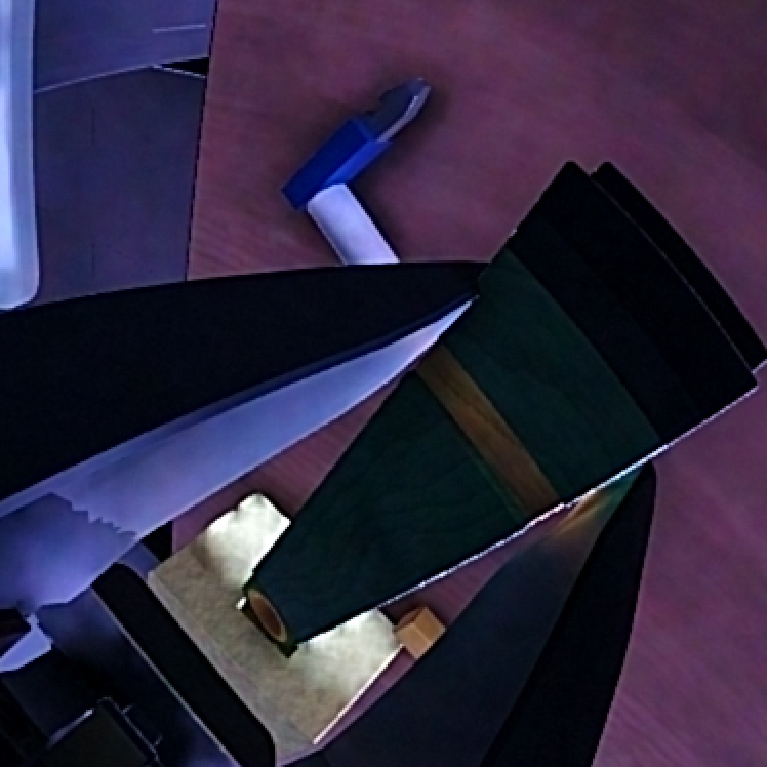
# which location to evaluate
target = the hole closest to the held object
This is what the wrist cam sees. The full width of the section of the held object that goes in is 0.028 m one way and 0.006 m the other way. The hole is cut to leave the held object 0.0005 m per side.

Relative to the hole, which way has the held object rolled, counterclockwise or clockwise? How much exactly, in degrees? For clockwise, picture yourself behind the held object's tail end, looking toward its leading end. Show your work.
Across its leading end, its midline runs from (252, 599) to (277, 637)
Matched to the hole, that would run from (249, 601) to (279, 635)
So it's rolled about 8° clockwise
Final answer: Clockwise, 8°
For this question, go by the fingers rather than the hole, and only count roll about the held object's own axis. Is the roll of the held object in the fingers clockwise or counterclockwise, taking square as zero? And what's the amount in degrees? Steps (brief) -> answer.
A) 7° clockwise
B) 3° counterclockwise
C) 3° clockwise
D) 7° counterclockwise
Across its leading end, its midline runs from (252, 599) to (277, 637)
Square in the fingers, that would run from (249, 601) to (279, 635)
So it's rolled about 7° clockwise
Final answer: A
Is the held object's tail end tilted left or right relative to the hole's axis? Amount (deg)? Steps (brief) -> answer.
Leading end at (264, 618)
50 mm back along its center line: (304, 587)
If it were straight, that would be at (306, 559)
The difference has a component of 2.7 px left
At about 3.24 px/mm, that's 2.7 / 3.24 = 0.8 mm
Its tail end leans asin(0.8 / 50) = 1° that way, so its leading end points right
Final answer: Left, 1°
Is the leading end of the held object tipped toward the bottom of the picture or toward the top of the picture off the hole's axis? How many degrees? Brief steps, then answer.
Leading end at (264, 618)
50 mm back along its center line: (304, 587)
If it were straight, that would be at (306, 559)
The difference has a component of 26.7 px toward the bottom of the picture
At about 3.06 px/mm, that's 26.7 / 3.06 = 8.7 mm
Its tail end leans asin(8.7 / 50) = 10° that way, so its leading end points toward the top of the picture
Final answer: Up, 10°
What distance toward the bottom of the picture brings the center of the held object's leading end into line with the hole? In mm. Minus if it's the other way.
+0.5
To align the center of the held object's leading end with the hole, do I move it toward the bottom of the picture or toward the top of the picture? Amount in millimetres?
Down, 0.5 mm
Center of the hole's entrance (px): (267, 626)
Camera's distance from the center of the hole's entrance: 21.5 cm
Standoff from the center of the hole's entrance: 7.2 mm
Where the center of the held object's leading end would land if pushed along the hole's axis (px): (260, 625)
